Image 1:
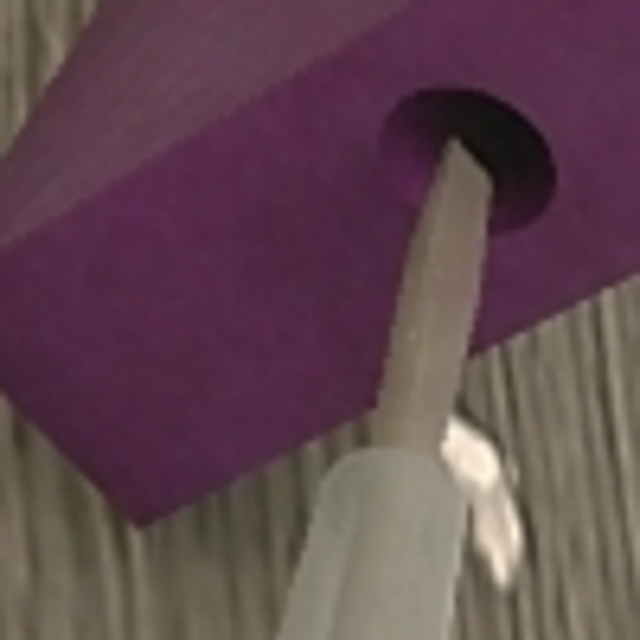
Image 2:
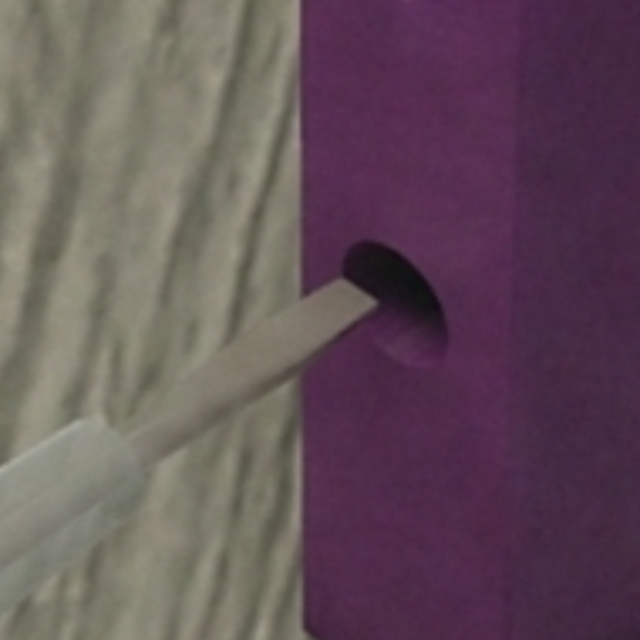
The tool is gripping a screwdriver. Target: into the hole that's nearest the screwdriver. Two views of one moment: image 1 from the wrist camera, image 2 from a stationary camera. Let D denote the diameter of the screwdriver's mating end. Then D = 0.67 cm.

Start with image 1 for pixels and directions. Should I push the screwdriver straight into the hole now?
Not yet. Tilt the screwdriver's back end 9 deg left and 5 deg to the far side, pivoting on its leading end. Shift the screwdriver 2.0 mm to the far side. Then slide it straight in.

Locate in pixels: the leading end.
(468, 161)

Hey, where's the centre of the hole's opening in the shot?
(467, 161)

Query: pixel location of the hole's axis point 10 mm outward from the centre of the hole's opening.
(399, 296)

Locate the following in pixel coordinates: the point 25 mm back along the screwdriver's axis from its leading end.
(388, 528)

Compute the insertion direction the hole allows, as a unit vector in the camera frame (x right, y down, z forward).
[0.33, -0.63, 0.71]

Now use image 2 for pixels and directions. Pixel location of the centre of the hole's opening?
(395, 304)

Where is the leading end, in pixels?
(359, 293)

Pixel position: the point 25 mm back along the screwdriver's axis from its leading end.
(85, 481)

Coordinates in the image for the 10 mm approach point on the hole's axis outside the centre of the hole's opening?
(275, 389)

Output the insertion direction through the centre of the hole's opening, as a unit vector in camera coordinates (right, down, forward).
[0.69, -0.50, 0.53]

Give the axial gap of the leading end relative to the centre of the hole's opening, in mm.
2.1 mm

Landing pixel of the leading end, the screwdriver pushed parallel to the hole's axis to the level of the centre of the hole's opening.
(384, 275)

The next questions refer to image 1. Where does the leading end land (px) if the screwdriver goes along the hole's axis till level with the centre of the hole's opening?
(482, 133)

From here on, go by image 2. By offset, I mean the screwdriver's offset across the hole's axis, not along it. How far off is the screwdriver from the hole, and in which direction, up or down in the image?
1.7 mm up

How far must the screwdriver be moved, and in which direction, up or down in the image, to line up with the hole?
1.7 mm down

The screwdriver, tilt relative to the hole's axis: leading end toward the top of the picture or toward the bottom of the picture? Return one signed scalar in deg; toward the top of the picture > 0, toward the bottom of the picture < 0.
-1

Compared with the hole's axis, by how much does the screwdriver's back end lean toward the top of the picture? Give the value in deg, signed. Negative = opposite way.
1
